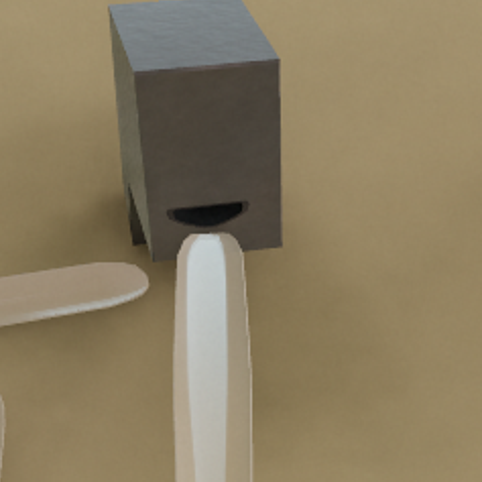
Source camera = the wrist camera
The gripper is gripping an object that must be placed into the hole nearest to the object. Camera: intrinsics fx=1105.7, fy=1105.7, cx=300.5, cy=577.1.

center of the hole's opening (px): (208, 216)
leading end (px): (209, 234)
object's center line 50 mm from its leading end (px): (215, 386)
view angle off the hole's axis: 27.2°
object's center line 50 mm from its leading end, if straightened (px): (268, 382)
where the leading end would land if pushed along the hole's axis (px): (208, 231)
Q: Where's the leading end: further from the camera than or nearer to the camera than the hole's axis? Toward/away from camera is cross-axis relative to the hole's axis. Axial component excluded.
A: further
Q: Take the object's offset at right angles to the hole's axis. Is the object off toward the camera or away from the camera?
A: away from the camera
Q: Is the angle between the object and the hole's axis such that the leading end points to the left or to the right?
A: right
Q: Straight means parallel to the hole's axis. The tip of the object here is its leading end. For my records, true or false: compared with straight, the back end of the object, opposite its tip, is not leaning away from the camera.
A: True
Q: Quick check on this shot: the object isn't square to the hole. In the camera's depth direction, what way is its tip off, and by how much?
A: Away from the camera, 2.9°
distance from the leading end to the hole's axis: 3.1 mm
